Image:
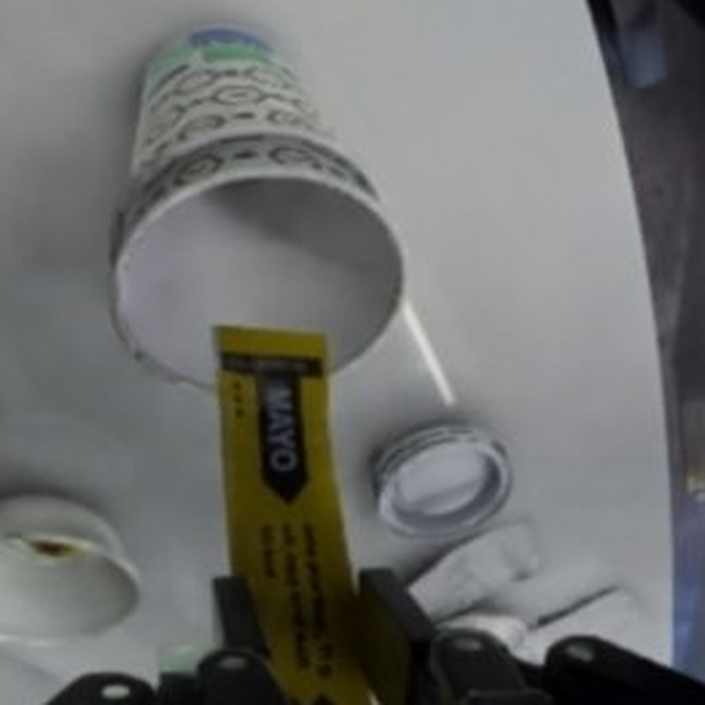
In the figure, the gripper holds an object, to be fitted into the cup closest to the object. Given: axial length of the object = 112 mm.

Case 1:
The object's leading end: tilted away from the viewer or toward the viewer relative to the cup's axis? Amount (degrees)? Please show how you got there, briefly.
If it were straight, the object would be seen about 44° from end-on
It's seen about 52° from end-on
Its back end leans 52 - 44 = 8° away from the viewer, so its leading end points toward the viewer
So: 8° toward
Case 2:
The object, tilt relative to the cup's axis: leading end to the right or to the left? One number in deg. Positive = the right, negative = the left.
3
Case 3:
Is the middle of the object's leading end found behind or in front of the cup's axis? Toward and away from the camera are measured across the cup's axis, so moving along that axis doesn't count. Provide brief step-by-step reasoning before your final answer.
Leading end at (268, 328), cup at (261, 296)
Gap along the axis ≈ 31.7 mm
Pushed straight in, it lands at (253, 252)
Its miss has a component of 44.2 px toward the viewer
Scale that way ≈ 2.64 px/mm
Offset = 44.2 / 2.64 = 16.7 mm
So: in front
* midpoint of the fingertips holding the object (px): (303, 615)
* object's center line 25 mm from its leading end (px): (279, 410)
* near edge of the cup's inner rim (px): (237, 179)
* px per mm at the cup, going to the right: 3.4
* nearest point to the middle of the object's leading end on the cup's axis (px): (276, 372)
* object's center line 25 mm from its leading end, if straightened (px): (282, 400)
